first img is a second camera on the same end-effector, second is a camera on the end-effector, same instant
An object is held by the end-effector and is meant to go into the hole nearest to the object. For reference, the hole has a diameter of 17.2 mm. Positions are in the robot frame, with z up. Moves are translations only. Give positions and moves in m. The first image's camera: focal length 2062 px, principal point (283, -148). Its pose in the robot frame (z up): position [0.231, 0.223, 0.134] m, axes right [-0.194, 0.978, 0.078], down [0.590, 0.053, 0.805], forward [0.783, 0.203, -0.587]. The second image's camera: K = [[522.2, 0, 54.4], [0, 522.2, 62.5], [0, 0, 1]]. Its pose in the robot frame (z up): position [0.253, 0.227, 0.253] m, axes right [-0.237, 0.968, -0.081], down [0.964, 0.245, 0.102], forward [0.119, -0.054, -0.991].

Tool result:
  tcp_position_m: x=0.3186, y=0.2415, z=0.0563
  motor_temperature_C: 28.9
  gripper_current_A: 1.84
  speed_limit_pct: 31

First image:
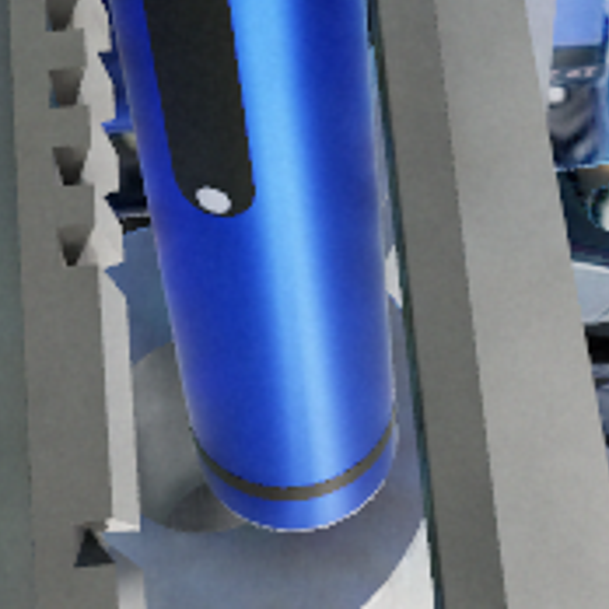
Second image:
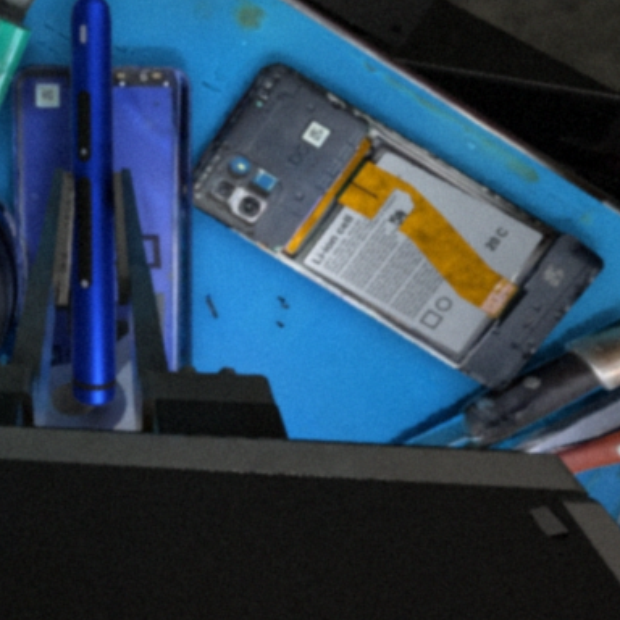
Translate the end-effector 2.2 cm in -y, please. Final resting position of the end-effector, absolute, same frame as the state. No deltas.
x=0.3186, y=0.2195, z=0.0563
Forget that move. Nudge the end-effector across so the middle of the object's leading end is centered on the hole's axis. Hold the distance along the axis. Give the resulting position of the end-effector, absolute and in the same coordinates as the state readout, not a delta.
x=0.3206, y=0.2340, z=0.0523
